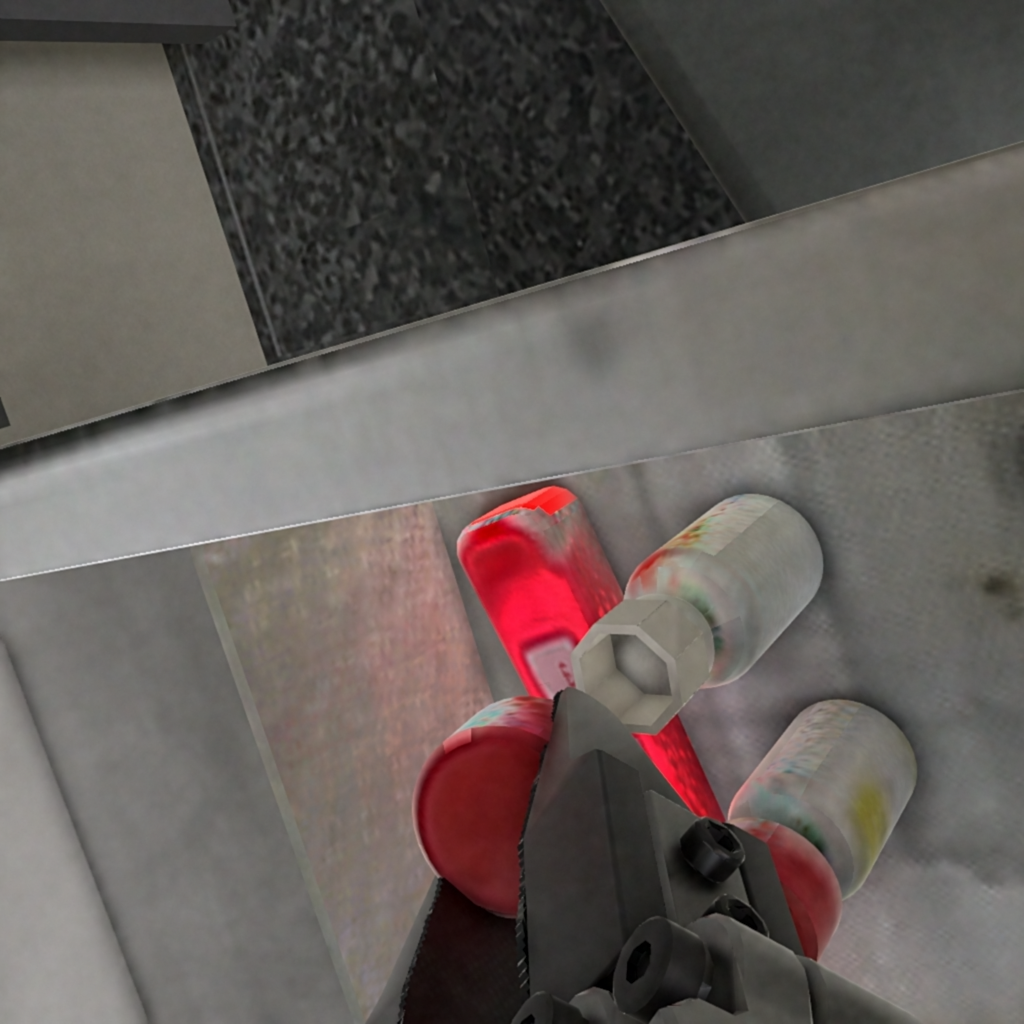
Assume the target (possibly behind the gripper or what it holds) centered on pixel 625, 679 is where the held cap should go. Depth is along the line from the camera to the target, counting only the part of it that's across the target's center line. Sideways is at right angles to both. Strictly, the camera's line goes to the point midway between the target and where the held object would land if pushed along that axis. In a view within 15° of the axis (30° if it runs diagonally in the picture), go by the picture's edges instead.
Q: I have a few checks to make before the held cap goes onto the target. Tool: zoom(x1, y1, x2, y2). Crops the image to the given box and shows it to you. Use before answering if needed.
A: zoom(450, 600, 820, 970)
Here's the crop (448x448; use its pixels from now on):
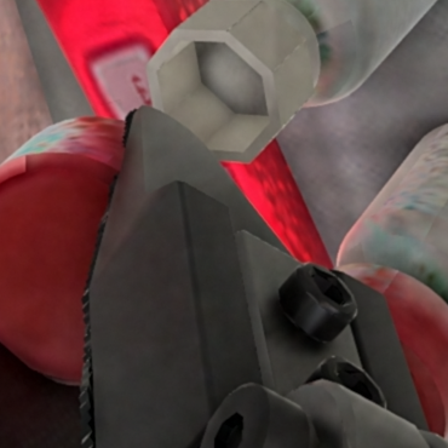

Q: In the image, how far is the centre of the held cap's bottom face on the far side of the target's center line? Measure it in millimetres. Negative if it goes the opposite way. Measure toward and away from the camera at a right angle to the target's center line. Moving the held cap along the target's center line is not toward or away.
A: -0.6

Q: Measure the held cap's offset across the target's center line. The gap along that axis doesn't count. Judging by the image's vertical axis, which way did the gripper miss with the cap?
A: Down

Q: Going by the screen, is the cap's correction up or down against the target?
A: The correction is up on the screen.

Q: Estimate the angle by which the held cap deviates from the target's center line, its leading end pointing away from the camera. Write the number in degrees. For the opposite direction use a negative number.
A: 16

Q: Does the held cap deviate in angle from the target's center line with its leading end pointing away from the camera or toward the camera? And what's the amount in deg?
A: Away, 16°

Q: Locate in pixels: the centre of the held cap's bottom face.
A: [106, 224]

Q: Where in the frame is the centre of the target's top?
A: [212, 96]

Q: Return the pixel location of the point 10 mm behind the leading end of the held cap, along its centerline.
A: [74, 262]

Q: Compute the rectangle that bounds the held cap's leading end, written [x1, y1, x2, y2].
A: [0, 114, 216, 332]

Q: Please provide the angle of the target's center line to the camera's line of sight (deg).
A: 37°

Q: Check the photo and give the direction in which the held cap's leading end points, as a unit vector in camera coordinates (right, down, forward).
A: [0.32, -0.15, 0.93]

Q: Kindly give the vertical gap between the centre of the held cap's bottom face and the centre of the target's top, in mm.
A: 28.4 mm

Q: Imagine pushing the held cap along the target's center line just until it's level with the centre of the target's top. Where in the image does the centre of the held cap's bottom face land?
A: [228, 106]
